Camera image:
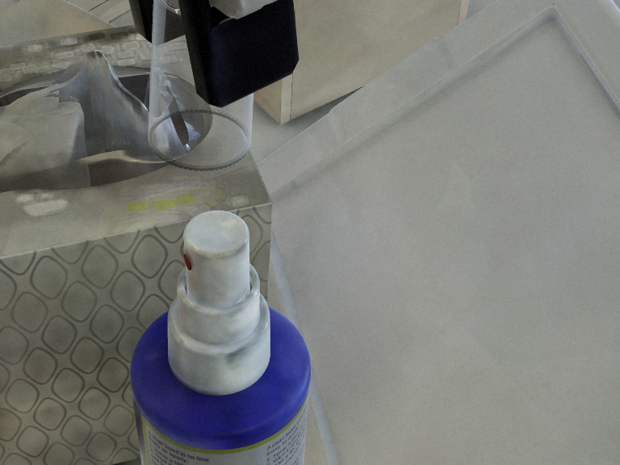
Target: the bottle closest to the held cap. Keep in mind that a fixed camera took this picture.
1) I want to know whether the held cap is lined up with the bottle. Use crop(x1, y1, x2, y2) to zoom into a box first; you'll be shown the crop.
crop(140, 50, 380, 290)
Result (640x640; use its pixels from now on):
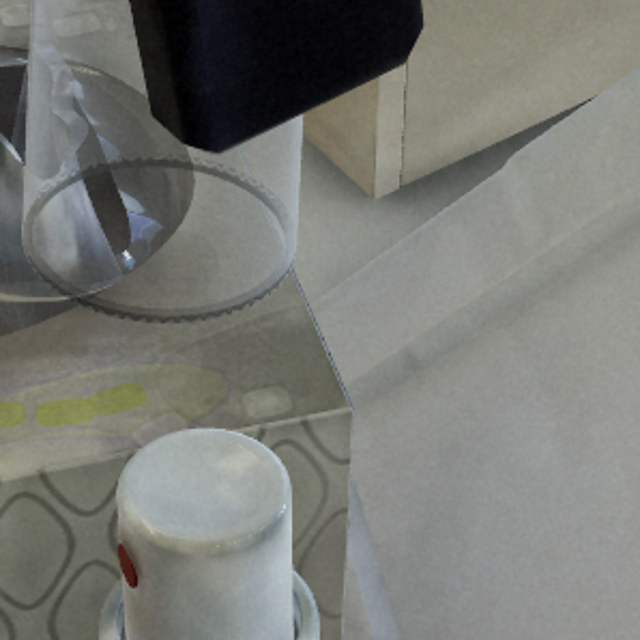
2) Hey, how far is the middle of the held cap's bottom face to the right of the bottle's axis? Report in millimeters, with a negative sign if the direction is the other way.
-3.0
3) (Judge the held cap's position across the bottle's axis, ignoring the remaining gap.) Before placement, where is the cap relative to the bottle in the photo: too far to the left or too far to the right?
It's too far to the left.
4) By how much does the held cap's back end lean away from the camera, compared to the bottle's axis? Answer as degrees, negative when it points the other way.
4.6
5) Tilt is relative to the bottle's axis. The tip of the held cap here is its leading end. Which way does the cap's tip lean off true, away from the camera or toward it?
Toward
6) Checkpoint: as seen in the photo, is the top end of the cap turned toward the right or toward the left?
right
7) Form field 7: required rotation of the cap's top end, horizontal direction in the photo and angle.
Left, 4.1°
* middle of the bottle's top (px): (203, 484)
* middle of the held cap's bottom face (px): (160, 239)
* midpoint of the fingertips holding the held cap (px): (192, 15)
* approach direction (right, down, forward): [-0.04, 0.70, 0.72]
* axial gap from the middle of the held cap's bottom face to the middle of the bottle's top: 29.6 mm
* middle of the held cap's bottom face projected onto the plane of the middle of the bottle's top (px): (171, 484)
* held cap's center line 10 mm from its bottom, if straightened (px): (155, 146)
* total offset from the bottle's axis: 3.0 mm
